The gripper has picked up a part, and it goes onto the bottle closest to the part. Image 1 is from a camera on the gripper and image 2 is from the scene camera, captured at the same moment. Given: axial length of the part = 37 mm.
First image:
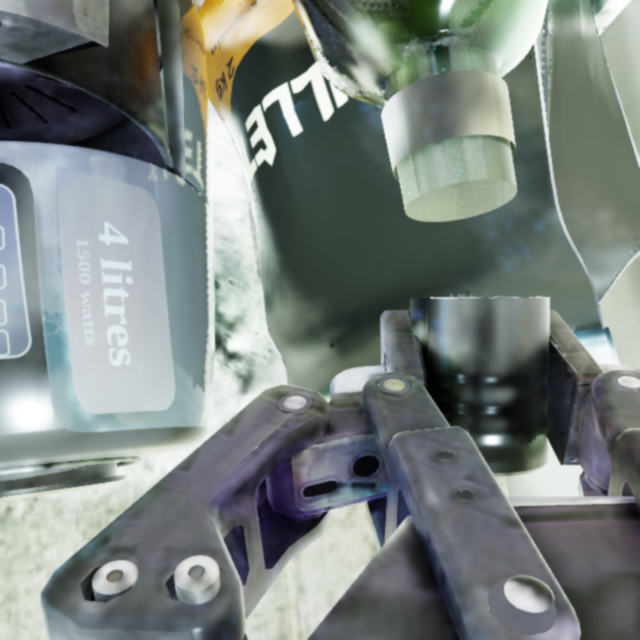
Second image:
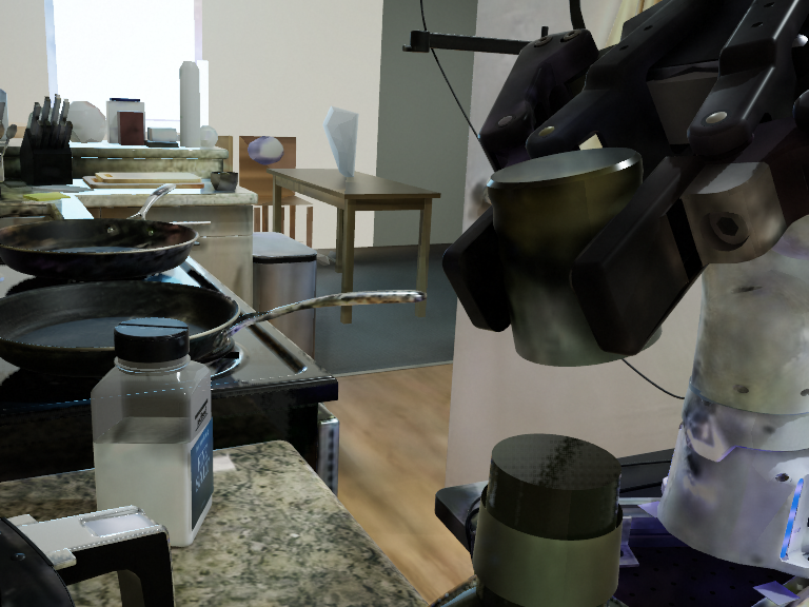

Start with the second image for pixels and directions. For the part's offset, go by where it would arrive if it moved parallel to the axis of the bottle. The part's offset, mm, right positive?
3.7 mm

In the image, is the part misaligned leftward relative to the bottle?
No

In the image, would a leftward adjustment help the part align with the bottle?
Yes

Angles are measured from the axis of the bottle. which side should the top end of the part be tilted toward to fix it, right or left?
right

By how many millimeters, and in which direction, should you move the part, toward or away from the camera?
7.0 mm toward the camera

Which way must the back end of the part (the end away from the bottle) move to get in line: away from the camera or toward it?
Away from the camera

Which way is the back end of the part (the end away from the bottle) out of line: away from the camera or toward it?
Toward it

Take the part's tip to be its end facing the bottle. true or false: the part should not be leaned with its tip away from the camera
true
